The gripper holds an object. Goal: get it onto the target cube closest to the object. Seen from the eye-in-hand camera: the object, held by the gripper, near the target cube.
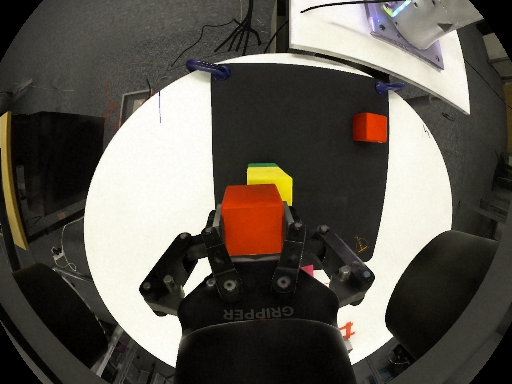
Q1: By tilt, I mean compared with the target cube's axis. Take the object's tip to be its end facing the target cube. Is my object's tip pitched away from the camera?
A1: No.
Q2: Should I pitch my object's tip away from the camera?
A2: Yes.
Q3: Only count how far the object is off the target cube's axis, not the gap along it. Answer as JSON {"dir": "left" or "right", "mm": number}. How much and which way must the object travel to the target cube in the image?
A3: {"dir": "right", "mm": 20.6}
